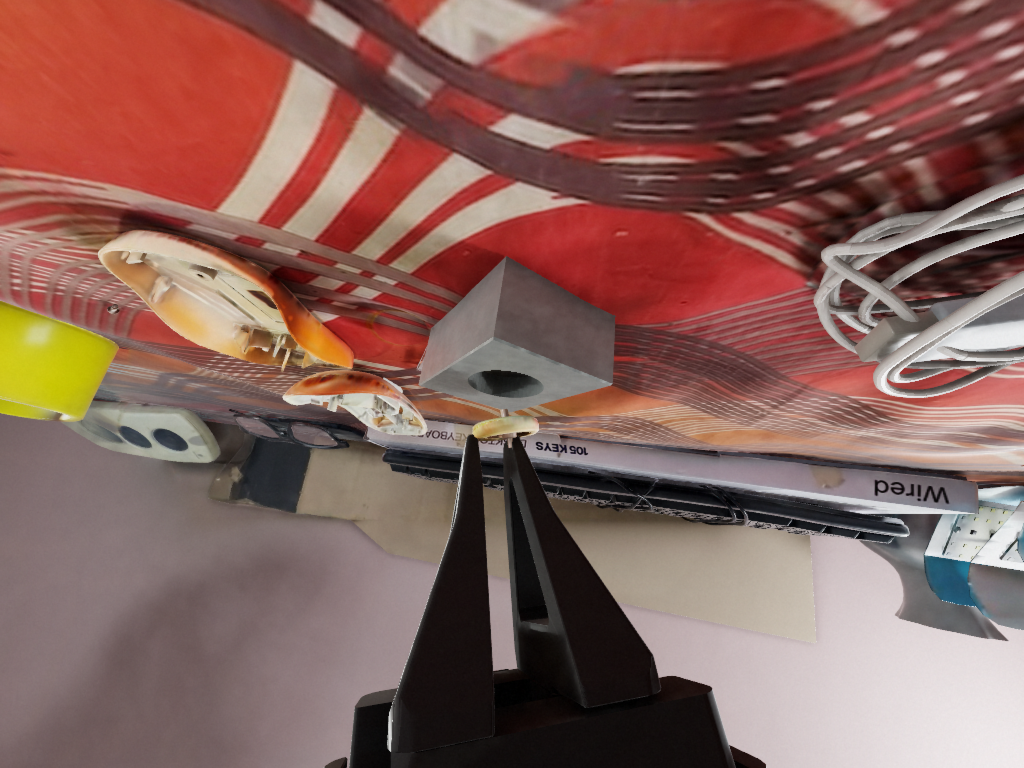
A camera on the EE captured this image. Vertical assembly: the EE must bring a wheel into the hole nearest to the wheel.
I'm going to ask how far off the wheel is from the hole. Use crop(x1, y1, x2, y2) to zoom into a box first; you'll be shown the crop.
crop(440, 320, 590, 470)
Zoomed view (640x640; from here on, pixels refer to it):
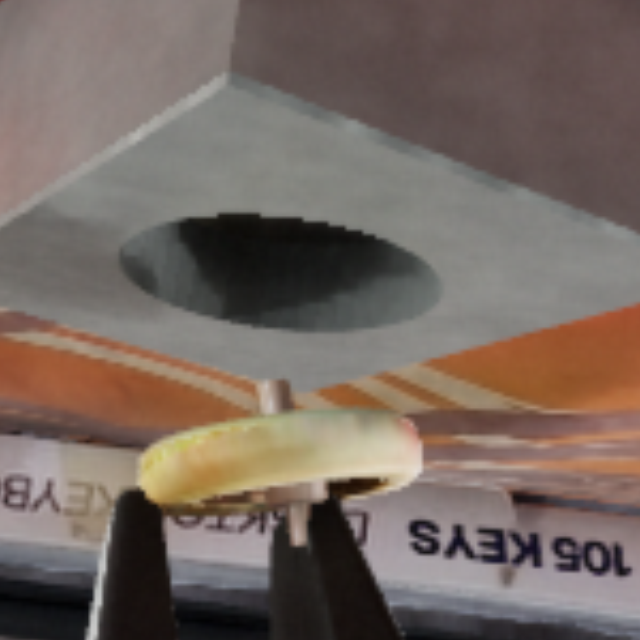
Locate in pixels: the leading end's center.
[273, 382]
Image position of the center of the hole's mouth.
[279, 279]
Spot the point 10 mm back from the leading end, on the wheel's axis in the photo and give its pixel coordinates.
[287, 497]
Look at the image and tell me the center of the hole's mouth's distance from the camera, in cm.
12.7 cm
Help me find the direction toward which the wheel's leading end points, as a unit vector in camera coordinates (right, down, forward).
[-0.12, -0.96, 0.24]
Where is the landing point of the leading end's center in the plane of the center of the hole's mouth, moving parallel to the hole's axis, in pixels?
[284, 311]
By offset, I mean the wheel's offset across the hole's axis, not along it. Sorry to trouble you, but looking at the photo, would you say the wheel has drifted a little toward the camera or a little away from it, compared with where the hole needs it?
away
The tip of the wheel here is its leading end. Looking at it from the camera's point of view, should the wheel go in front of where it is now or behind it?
front
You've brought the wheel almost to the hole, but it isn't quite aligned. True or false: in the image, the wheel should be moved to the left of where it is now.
True
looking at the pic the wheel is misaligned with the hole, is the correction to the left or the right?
to the left
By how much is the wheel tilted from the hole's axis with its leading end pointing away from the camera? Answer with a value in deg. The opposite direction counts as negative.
-4
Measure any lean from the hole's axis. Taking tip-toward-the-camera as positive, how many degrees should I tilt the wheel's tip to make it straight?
-4 degrees
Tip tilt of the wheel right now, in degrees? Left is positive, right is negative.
+15°
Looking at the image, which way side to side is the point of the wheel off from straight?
Left
